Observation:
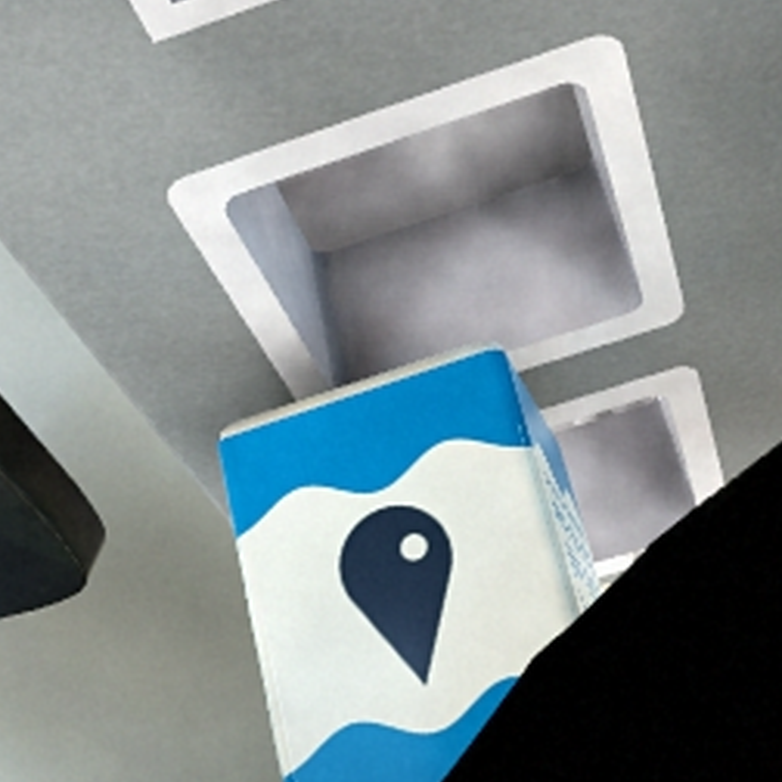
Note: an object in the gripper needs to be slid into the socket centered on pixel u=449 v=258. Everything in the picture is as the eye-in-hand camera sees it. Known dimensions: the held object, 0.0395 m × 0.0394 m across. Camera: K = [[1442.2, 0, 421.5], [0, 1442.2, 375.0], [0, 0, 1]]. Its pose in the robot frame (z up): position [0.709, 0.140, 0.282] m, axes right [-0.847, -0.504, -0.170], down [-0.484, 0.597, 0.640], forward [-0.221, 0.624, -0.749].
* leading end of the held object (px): [393, 428]
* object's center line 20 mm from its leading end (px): [426, 561]
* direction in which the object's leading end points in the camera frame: [-0.23, -0.87, 0.44]
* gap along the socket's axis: 6 mm
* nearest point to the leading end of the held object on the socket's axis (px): [458, 295]
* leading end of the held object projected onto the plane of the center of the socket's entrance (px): [386, 393]
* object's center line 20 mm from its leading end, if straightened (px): [418, 550]
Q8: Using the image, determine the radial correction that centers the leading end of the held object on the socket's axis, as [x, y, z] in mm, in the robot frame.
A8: [5.7, -27.1, 2.4]
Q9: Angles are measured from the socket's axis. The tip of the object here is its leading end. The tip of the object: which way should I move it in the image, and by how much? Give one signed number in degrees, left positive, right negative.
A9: -2°
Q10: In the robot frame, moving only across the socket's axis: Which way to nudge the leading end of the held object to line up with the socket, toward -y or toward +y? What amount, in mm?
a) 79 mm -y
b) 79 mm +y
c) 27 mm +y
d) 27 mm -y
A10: d
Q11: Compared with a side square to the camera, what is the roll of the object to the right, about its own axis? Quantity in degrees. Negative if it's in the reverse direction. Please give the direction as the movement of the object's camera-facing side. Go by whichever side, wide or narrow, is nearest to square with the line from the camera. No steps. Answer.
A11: -11
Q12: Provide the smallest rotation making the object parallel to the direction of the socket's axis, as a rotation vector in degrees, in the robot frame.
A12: [7, 9, 3]
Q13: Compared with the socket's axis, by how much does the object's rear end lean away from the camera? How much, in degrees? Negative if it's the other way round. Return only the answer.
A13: 11
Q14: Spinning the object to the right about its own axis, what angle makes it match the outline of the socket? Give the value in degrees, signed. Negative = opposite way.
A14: 2
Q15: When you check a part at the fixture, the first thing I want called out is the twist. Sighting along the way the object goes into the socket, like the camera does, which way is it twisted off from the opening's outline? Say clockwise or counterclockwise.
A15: counterclockwise
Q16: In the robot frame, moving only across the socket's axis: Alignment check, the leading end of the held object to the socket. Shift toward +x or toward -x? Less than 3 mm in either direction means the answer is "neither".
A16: +x
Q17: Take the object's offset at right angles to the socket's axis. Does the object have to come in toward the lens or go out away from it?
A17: in
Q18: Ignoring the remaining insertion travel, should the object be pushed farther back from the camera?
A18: No.
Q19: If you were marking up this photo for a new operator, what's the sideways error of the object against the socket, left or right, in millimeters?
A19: Left, 12 mm
